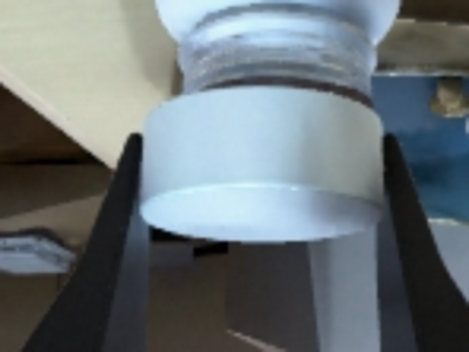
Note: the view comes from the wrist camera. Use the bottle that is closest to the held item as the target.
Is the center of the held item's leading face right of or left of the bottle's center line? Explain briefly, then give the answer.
Leading end at [262, 127], bottle at [278, 117]
Gap along the axis ≈ 2.7 mm
Pushed straight on, it lands at [263, 114]
Its miss has a component of 15.2 px left
Scale that way ≈ 5.27 px/mm
Offset = 15.2 / 5.27 = 2.9 mm
So: left
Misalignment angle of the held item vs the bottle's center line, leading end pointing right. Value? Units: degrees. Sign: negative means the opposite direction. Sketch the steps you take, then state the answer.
Leading end at [262, 127]
10 mm back along its center line: [262, 180]
If it were straight, that would be at [262, 179]
The difference has a component of 0.4 px right
At about 5.48 px/mm, that's 0.4 / 5.48 = 0.1 mm
Its rear end leans asin(0.1 / 10) = 1° that way, so its leading end points left
So: -1
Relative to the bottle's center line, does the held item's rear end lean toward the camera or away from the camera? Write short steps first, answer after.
If it were straight, the held item would be seen about 70° from end-on
It's seen about 72° from end-on
Its rear end leans 72 - 70 = 2° away from the camera, so its leading end points toward the camera
So: away
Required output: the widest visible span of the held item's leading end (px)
238 px
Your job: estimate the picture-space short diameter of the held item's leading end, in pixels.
76 px
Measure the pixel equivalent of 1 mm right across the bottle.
5.2
